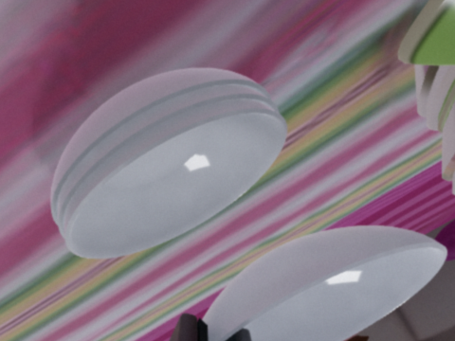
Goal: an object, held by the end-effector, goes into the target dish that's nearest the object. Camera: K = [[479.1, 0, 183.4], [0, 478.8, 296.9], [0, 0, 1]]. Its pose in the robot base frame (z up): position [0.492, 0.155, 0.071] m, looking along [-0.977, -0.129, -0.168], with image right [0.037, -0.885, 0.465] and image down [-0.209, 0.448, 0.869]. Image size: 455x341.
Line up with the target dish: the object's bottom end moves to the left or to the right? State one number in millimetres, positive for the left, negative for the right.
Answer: 16.0

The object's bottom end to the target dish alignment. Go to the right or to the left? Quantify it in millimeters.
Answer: 16.0 mm left

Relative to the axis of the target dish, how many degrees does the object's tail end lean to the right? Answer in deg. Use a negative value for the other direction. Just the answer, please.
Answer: -1.2

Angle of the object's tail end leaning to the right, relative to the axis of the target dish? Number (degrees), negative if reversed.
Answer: -1.2
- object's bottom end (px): (282, 272)

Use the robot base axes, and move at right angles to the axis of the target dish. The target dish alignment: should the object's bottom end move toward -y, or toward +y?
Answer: +y

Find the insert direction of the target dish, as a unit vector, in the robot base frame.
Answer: [0.00, 0.00, -1.00]
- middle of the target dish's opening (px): (179, 195)

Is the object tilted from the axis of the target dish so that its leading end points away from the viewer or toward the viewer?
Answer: away

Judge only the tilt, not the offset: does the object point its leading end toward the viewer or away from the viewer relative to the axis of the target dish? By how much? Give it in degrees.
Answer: 13.3 deg away
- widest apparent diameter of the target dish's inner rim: 238 px
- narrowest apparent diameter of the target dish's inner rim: 86 px

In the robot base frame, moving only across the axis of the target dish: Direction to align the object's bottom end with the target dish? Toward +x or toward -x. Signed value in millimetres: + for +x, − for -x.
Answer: -5.9
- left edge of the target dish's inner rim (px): (83, 253)
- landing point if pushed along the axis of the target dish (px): (222, 168)
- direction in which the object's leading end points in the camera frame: [-0.39, -0.84, 0.38]
